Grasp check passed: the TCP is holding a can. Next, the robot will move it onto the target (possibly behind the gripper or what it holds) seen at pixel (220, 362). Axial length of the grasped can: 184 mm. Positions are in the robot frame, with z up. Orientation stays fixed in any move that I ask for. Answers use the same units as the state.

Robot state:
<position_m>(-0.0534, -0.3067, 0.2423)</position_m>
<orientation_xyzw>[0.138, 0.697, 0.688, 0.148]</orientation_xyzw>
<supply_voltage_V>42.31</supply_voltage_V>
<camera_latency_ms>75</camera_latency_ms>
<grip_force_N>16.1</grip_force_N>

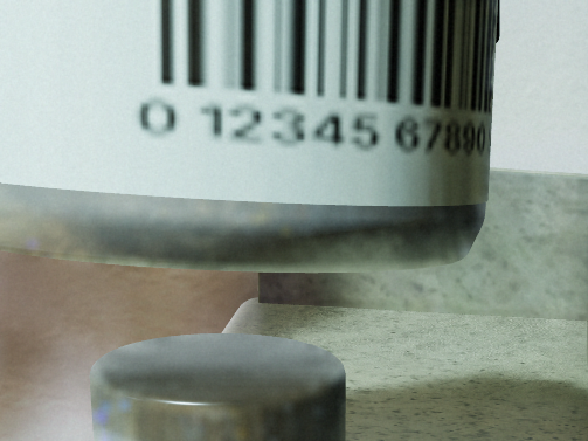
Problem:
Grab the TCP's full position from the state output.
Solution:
(-0.0534, -0.3067, 0.2423)
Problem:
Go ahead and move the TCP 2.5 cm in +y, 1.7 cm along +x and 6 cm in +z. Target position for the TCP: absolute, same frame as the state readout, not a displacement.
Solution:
(-0.0364, -0.2817, 0.3023)
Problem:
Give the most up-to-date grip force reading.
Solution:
16.1 N
